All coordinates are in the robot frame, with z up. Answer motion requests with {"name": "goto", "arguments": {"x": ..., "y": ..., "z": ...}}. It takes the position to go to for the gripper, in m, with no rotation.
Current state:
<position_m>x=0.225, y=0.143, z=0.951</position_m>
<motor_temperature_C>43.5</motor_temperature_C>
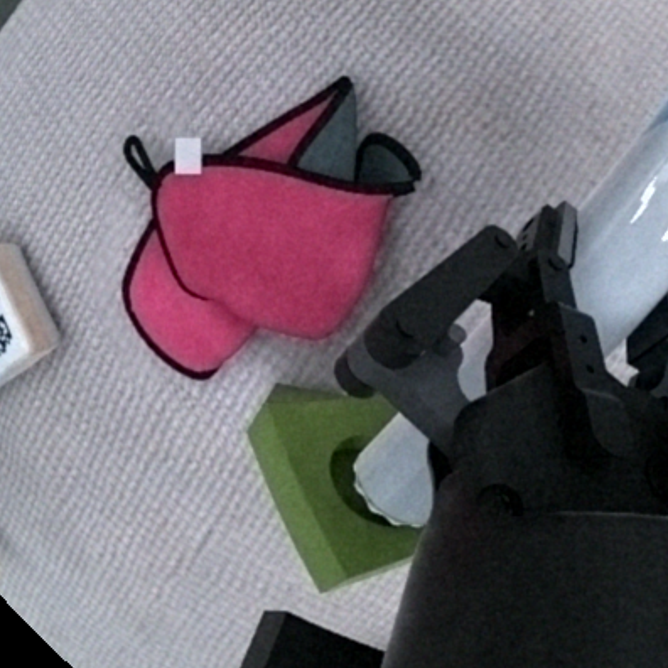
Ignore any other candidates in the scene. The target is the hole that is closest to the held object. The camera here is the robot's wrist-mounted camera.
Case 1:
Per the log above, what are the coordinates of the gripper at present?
x=0.225, y=0.143, z=0.951
